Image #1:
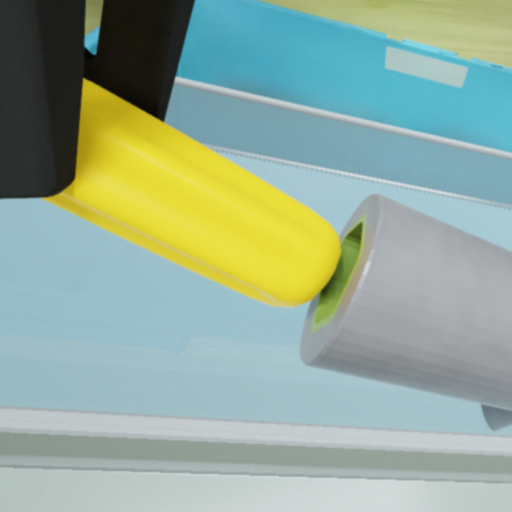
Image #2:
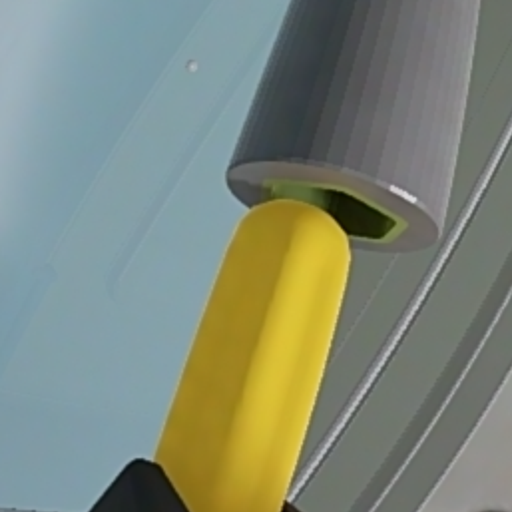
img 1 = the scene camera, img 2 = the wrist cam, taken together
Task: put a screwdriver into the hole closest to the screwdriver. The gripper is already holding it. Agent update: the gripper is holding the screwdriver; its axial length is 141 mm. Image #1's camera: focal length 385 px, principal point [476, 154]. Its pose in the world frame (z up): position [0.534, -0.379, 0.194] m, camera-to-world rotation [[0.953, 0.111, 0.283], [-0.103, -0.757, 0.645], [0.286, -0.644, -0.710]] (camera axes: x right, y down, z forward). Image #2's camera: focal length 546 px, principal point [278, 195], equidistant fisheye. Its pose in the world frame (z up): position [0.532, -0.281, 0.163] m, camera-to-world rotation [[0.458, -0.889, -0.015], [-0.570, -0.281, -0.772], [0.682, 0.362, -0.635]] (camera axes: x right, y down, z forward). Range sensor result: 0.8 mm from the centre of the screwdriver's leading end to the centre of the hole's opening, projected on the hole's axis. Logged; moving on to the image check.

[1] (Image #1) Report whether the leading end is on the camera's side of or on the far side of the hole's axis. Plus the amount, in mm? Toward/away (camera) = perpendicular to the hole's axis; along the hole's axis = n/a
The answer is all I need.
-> 4 mm to the far side
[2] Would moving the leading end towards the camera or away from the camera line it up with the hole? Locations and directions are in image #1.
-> towards
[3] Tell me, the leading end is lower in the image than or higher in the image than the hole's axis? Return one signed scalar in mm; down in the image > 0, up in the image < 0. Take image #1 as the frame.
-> 2
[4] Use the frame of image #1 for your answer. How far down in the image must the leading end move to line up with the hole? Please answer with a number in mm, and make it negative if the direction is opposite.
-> -2
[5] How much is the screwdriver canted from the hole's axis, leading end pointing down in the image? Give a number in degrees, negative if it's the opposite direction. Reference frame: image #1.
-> 9
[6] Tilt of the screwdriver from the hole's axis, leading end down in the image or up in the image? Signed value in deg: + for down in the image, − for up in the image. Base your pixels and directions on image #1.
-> 9
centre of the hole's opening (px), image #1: [339, 270]
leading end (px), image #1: [327, 276]
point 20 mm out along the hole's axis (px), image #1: [227, 233]
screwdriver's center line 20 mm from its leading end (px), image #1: [229, 224]
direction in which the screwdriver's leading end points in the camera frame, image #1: [0.74, 0.58, 0.35]
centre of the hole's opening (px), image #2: [330, 213]
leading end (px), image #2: [301, 215]
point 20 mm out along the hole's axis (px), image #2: [291, 348]
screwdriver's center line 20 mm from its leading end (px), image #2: [261, 343]
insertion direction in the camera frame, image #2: [0.29, -0.90, 0.32]
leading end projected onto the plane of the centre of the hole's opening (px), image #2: [302, 210]
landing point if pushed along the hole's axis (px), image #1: [331, 277]
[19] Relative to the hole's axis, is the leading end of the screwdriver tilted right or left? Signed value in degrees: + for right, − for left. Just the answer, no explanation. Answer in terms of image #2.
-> 0
